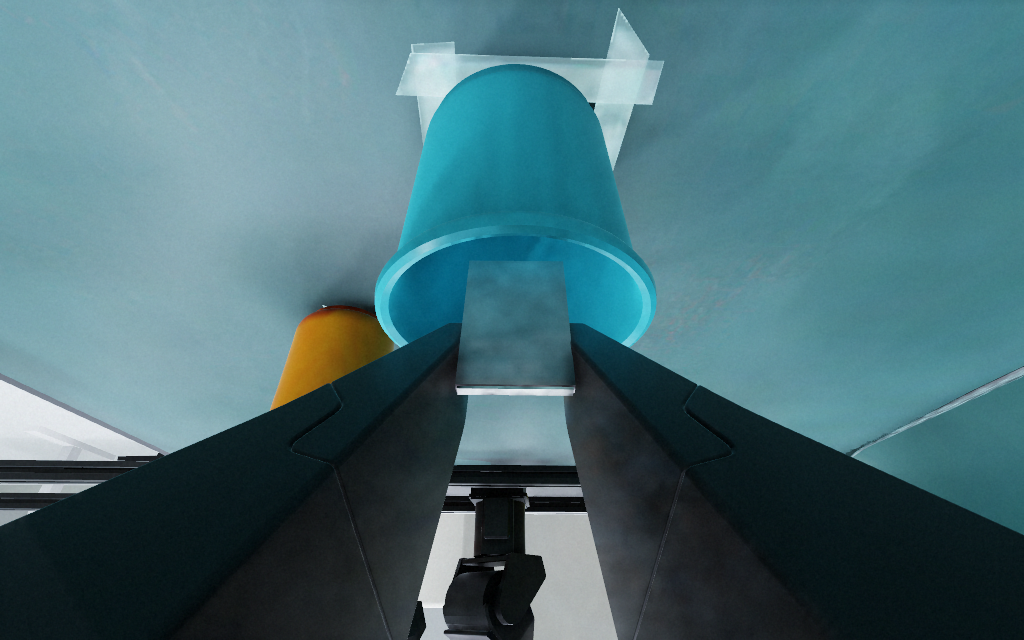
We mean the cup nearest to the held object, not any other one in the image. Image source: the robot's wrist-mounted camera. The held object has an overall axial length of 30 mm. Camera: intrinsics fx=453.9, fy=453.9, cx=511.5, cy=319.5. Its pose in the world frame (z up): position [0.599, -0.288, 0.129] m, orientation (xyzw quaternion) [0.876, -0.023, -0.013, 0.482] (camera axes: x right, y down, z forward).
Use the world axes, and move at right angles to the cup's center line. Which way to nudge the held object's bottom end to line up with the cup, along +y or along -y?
-y

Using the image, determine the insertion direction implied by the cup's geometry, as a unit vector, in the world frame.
[0.00, 0.00, -1.00]

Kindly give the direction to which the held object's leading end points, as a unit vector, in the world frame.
[0.00, -0.19, -0.98]

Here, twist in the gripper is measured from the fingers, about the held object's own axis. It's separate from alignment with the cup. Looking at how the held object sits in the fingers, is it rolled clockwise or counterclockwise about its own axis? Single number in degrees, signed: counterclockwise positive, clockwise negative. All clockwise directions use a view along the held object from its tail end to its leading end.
-1

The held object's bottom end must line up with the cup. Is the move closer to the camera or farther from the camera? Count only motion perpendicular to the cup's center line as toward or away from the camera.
farther

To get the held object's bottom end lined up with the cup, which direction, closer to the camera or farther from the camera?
farther

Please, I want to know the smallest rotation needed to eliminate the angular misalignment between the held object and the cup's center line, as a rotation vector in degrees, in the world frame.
[11, 0, 0]

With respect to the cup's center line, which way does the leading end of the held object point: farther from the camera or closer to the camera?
farther

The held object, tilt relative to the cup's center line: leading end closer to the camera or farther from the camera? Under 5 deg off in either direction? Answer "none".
farther

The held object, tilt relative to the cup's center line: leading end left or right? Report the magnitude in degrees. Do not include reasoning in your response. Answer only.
1 deg right

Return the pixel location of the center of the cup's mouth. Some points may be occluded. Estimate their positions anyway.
(515, 324)

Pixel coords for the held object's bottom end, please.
(515, 307)

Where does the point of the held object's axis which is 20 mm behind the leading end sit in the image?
(515, 382)

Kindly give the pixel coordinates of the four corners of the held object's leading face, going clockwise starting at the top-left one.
(469, 259), (562, 260), (553, 347), (477, 346)

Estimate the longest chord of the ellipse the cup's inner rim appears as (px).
259

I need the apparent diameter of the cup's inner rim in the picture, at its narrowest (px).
139

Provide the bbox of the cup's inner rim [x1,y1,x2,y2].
[386, 238, 644, 377]

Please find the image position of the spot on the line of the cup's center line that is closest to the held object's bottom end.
(515, 337)

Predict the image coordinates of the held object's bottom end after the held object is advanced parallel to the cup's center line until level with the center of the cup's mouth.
(515, 293)
